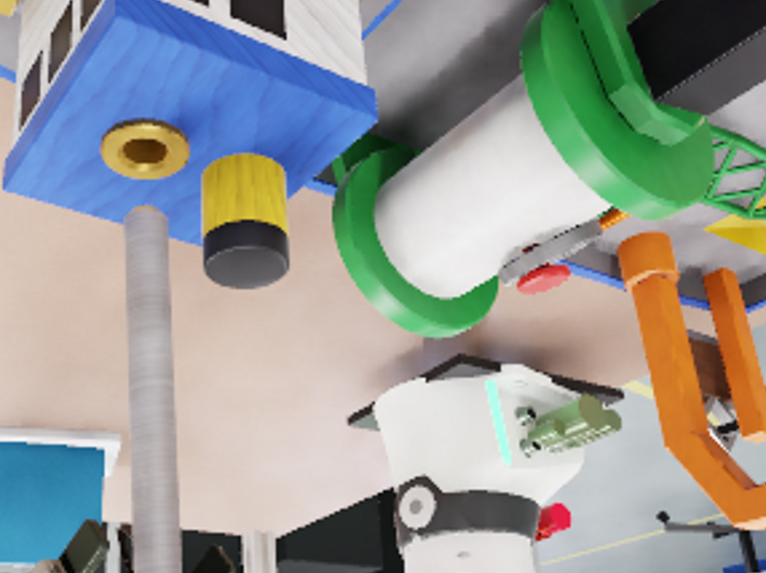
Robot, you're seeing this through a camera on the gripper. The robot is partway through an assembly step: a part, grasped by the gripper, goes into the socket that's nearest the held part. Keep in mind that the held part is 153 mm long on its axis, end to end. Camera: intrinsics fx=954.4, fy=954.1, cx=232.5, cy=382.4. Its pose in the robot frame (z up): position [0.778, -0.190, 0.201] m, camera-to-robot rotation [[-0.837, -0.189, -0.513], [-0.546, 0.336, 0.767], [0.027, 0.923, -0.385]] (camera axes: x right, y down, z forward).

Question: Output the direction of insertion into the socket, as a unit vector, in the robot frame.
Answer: [0.00, 0.00, -1.00]
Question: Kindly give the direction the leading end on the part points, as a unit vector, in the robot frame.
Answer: [0.09, -0.09, -0.99]
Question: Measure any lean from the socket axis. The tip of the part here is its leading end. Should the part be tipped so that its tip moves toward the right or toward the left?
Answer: Its tip should move toward the right.
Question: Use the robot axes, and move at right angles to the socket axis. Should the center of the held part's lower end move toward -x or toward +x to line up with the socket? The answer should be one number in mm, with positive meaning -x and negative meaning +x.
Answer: 0.6
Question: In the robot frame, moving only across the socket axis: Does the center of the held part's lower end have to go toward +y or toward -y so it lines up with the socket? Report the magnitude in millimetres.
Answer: 1.4 mm +y
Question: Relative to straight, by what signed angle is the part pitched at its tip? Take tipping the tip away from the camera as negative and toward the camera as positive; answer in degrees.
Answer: +7°
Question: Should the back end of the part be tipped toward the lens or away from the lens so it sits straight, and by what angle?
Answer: Toward the lens, 7°
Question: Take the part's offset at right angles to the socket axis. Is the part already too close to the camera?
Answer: Yes
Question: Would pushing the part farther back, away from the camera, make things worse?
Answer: No
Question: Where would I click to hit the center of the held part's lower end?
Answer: (145, 210)
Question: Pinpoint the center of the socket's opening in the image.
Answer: (145, 155)
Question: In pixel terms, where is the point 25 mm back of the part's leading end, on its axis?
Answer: (149, 339)
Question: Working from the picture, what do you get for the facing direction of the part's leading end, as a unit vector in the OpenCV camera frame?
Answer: [-0.06, -0.96, 0.26]
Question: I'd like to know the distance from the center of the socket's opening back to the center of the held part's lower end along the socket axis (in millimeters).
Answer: 13.3
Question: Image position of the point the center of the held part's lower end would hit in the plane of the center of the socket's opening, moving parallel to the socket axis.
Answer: (145, 150)
